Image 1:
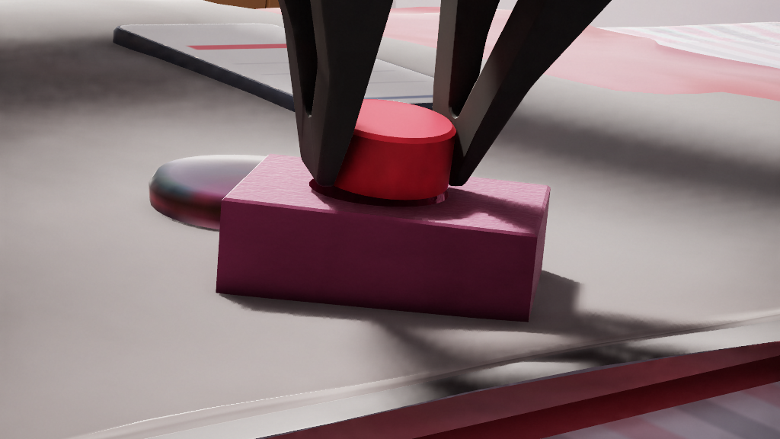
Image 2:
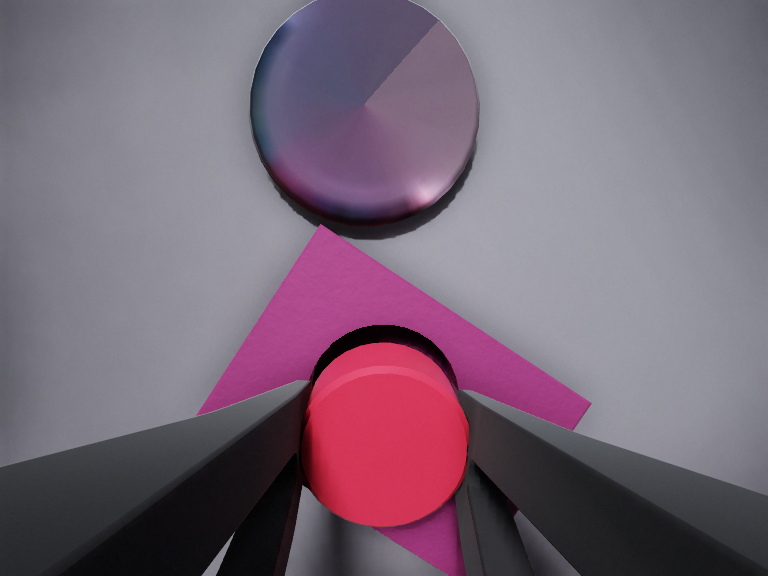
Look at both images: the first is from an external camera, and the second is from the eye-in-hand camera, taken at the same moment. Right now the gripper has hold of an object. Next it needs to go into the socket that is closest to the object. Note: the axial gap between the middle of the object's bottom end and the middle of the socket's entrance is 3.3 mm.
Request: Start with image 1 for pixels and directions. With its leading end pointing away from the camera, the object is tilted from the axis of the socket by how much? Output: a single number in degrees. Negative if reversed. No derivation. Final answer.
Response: 5.3
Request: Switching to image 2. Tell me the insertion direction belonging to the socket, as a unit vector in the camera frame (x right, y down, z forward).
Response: [-0.03, -0.06, 1.00]
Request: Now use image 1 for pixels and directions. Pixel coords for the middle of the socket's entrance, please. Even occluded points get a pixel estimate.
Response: (379, 188)
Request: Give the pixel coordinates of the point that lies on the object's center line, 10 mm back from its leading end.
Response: (388, 134)
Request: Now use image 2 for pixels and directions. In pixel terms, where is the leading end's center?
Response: (382, 414)
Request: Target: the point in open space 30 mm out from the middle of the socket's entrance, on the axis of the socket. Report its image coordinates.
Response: (388, 471)
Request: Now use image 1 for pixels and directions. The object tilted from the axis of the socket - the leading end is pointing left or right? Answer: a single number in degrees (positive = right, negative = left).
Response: -2.6
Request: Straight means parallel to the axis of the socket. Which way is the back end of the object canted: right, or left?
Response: It's canted right.
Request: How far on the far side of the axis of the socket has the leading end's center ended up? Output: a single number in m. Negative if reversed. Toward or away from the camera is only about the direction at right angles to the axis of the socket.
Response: -0.0017
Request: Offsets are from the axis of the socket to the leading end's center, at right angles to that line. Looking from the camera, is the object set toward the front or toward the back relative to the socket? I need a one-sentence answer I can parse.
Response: It is set toward the front.
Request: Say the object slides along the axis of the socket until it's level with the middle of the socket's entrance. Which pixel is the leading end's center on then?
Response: (381, 190)
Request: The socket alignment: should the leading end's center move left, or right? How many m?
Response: Left, 0.0006 m
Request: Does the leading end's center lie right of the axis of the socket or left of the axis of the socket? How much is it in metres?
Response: Right, 0.0006 m
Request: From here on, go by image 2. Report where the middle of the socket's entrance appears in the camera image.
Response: (383, 400)
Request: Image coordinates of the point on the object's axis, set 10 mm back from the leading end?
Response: (383, 440)
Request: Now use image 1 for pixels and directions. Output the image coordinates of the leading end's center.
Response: (382, 176)
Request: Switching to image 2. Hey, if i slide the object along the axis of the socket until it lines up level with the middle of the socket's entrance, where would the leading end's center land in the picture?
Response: (382, 408)
